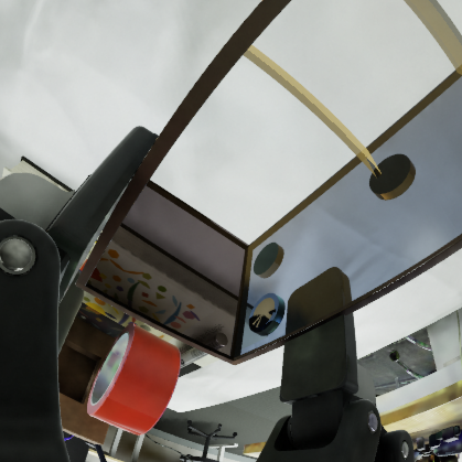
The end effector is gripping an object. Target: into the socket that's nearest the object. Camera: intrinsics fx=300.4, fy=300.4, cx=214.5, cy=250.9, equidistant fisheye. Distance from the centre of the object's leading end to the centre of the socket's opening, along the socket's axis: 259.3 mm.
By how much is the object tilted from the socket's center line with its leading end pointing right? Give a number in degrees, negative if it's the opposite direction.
1

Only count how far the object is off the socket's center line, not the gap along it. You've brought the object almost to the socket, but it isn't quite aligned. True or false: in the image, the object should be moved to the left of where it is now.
False

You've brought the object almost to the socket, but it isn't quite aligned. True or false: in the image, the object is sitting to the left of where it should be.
True

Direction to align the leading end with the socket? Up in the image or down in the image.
Up

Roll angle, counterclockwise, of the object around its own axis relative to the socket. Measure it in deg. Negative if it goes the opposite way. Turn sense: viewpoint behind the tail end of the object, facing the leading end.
1

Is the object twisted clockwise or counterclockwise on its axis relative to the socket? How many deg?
Counterclockwise, 1°

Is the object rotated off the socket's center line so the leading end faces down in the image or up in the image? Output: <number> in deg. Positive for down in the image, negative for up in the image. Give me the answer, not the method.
-1

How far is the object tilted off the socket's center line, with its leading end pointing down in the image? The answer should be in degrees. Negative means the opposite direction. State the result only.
-1
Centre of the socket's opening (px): x=67, y=367
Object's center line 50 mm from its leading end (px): x=273, y=176
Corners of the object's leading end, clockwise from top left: x=139, y=179, x=249, y=251, x=234, y=366, x=74, y=285
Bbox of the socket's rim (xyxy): [31, 332, 101, 404]
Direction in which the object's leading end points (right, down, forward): [-0.57, 0.51, 0.64]
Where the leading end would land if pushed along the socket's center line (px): x=62, y=381
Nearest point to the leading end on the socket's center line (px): x=190, y=233
